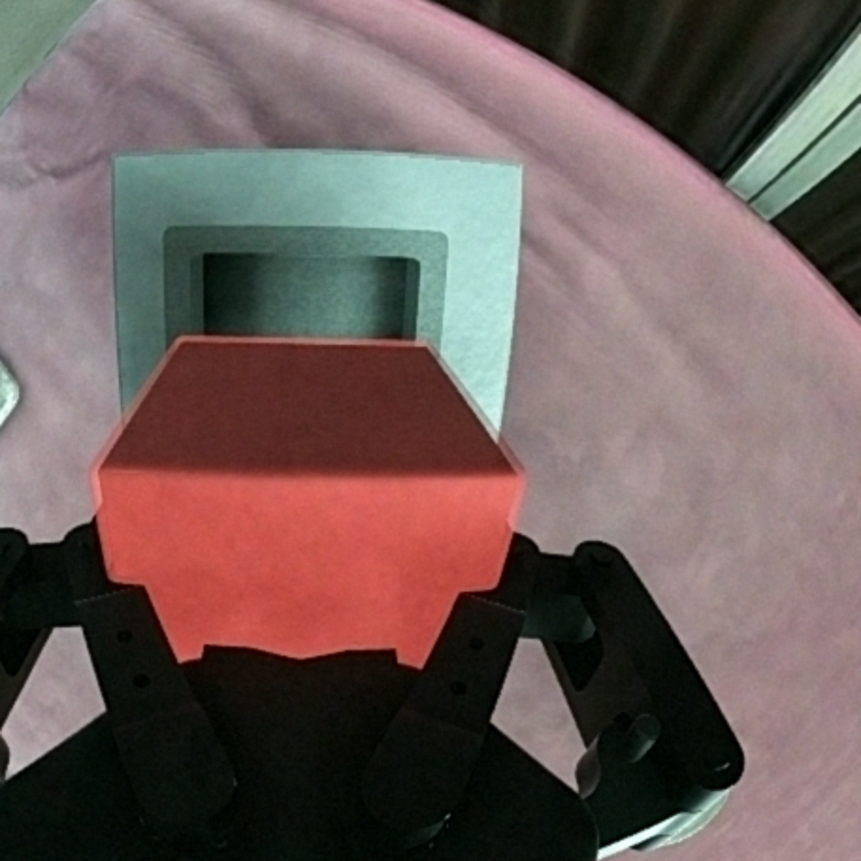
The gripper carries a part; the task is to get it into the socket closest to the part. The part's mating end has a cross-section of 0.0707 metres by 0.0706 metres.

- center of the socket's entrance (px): (303, 366)
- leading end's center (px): (301, 453)
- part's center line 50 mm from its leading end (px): (299, 563)
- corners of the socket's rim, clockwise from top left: (189, 252), (420, 257), (403, 470), (195, 464)
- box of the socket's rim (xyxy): [189, 252, 420, 470]
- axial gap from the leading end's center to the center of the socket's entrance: 26 mm
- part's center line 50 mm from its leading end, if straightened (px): (298, 550)
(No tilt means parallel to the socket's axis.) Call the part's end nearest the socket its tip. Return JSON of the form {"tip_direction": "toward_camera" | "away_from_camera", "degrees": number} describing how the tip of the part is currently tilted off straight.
{"tip_direction": "toward_camera", "degrees": 4}
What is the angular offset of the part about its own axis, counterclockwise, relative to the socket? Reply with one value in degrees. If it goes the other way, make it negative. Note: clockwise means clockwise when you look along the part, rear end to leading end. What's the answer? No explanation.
0
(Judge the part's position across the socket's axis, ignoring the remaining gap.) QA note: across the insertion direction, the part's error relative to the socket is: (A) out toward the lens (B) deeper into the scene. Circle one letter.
B
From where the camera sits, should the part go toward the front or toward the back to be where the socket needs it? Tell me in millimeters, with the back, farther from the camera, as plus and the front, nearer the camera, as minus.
-19 mm
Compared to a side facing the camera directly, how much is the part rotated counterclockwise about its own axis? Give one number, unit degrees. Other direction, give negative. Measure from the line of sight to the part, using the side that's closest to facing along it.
-1
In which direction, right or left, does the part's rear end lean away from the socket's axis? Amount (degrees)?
0°
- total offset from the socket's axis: 19 mm
